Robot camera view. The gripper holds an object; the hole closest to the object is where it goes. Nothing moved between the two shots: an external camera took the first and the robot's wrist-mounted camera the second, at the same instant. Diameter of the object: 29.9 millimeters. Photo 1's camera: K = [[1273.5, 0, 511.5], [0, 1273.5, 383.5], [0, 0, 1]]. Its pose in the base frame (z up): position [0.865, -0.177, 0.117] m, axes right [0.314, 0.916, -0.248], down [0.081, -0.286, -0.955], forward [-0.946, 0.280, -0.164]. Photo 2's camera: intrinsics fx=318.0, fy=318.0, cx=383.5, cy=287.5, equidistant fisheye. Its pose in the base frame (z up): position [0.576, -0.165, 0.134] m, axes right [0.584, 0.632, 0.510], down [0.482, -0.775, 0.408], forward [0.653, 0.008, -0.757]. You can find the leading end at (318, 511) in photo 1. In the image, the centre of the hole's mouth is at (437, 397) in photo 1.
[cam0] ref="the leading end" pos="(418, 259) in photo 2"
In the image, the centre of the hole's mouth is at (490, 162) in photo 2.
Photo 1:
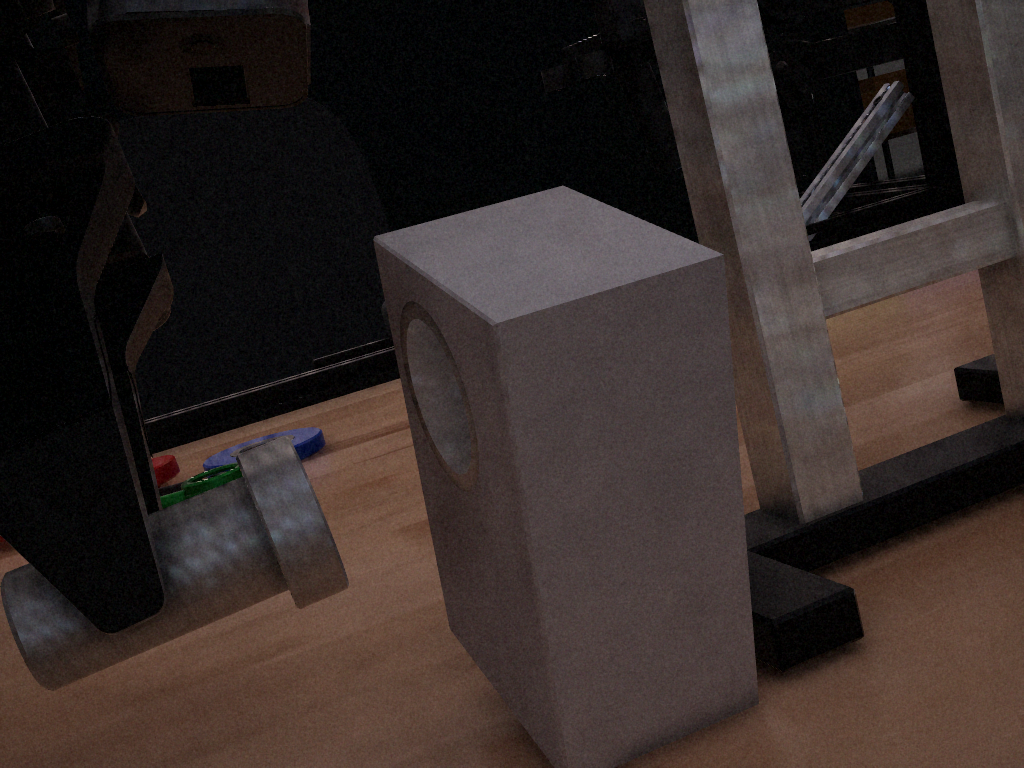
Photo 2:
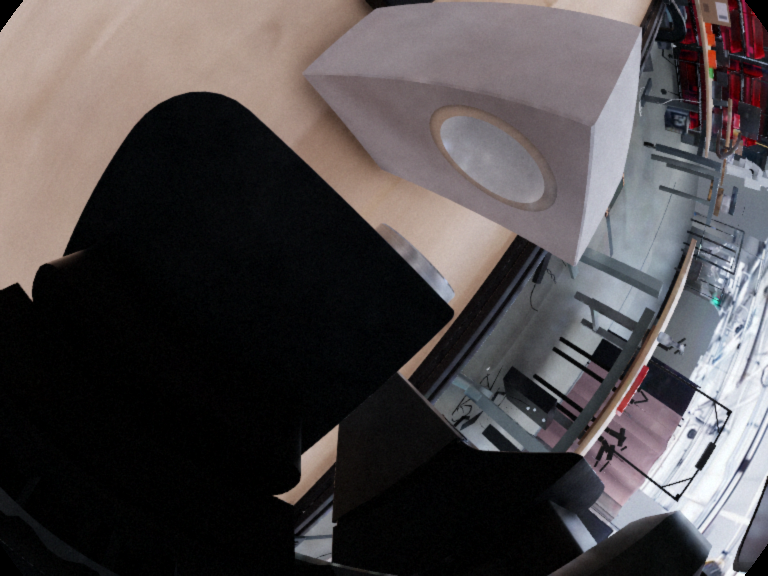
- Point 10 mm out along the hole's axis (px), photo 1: (390, 412)
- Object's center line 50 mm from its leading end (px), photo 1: (47, 624)
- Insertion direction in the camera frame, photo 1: [0.90, -0.29, 0.32]
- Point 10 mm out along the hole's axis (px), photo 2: (470, 189)
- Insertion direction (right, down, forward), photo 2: [0.60, -0.80, -0.02]
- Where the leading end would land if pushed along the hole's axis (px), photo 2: (476, 181)
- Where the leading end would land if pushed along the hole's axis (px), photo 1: (470, 459)
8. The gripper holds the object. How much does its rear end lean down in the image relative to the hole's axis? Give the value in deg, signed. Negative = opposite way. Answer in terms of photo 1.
4
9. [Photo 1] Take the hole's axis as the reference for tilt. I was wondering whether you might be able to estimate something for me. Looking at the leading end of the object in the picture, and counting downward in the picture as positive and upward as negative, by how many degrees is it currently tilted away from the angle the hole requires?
-4°
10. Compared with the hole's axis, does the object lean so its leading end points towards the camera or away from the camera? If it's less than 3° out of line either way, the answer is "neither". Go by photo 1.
Towards
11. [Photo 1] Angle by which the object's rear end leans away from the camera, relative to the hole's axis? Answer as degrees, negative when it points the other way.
6
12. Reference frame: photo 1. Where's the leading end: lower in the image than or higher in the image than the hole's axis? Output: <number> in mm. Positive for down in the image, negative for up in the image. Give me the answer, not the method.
13.4
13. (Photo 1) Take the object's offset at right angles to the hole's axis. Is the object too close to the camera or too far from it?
Too close
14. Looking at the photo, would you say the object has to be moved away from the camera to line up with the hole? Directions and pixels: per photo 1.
Yes
